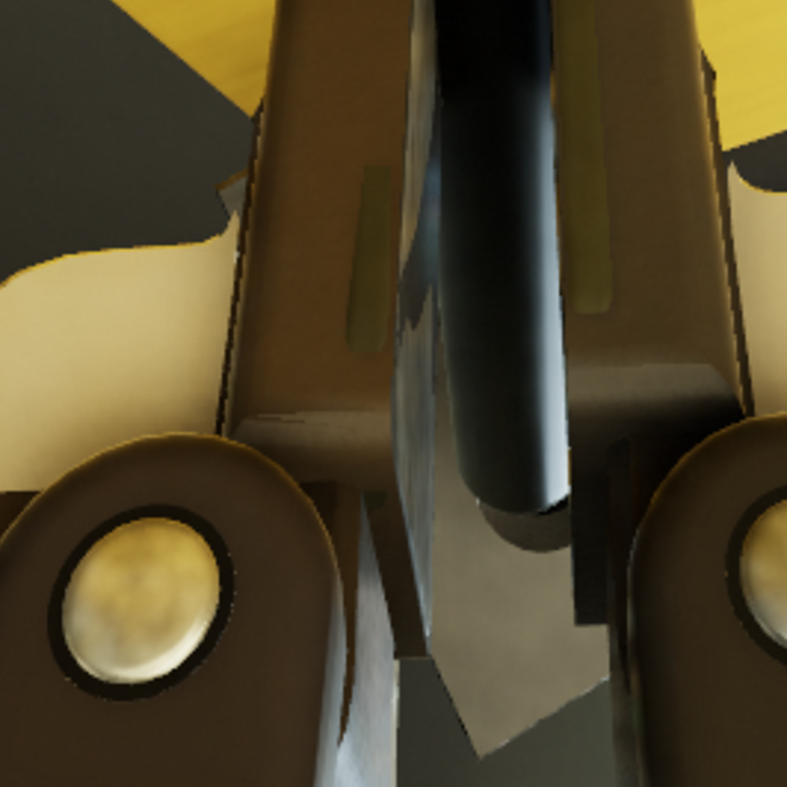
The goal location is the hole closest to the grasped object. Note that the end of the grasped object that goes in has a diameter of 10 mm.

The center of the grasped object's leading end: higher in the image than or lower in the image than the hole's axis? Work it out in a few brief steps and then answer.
Leading end at (521, 464), hole at (542, 476)
Gap along the axis ≈ 6.3 mm
Pushed straight in, it lands at (520, 452)
Its miss has a component of 23.2 px toward the top of the picture
Scale that way ≈ 13.75 px/mm
Offset = 23.2 / 13.75 = 1.7 mm
=> Higher
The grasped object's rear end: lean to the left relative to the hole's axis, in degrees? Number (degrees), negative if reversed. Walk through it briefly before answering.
Leading end at (521, 464)
50 mm back along its center line: (496, 32)
If it were straight, that would be at (541, 611)
The difference has a component of 46.3 px to the left
At about 18.65 px/mm, that's 46.3 / 18.65 = 2.5 mm
Its rear end leans asin(2.5 / 50) = 3° that way, so its leading end points to the right
=> 3
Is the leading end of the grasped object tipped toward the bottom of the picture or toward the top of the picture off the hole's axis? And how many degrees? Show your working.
Leading end at (521, 464)
50 mm back along its center line: (496, 32)
If it were straight, that would be at (541, 611)
The difference has a component of 566.6 px toward the top of the picture
At about 19.95 px/mm, that's 566.6 / 19.95 = 28.4 mm
Its rear end leans asin(28.4 / 50) = 35° that way, so its leading end points toward the bottom of the picture
=> Down, 35°
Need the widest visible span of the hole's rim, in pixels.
151 px
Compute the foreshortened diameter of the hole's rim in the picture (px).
136 px
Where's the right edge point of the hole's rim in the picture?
(611, 475)
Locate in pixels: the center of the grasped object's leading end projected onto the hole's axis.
(545, 488)
